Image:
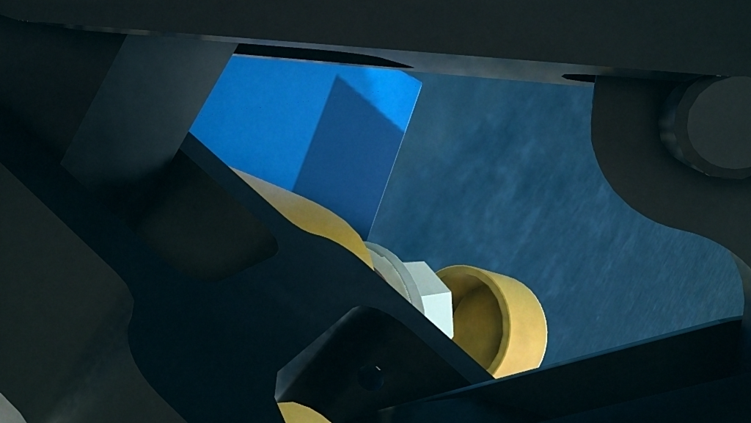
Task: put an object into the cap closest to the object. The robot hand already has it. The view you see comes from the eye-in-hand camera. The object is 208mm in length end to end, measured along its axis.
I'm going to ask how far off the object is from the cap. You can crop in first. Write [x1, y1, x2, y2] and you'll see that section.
[330, 203, 550, 423]
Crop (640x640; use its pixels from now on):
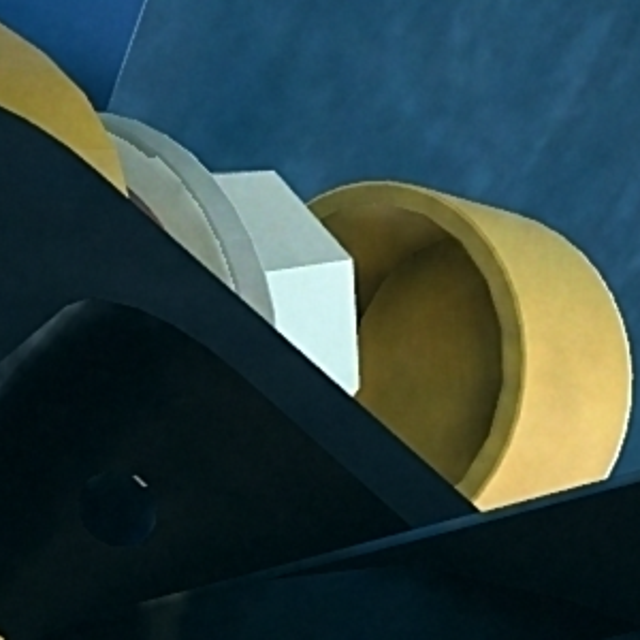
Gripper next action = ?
Tilt the object's tail end 12° toward the top of the picture and 3° to the far side, pivoting on its leading end. Move the object 1.6 mm toward the bottom of the picture and 3.7 mm to the near side. Then slide it straight in.
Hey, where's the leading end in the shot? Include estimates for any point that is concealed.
(231, 319)
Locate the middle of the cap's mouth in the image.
(363, 363)
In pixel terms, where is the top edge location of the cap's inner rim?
(387, 203)
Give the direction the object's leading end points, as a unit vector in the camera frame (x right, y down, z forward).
[0.63, 0.01, 0.77]
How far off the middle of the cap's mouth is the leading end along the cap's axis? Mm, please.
13.1 mm
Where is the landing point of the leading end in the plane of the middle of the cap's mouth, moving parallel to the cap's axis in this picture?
(330, 337)
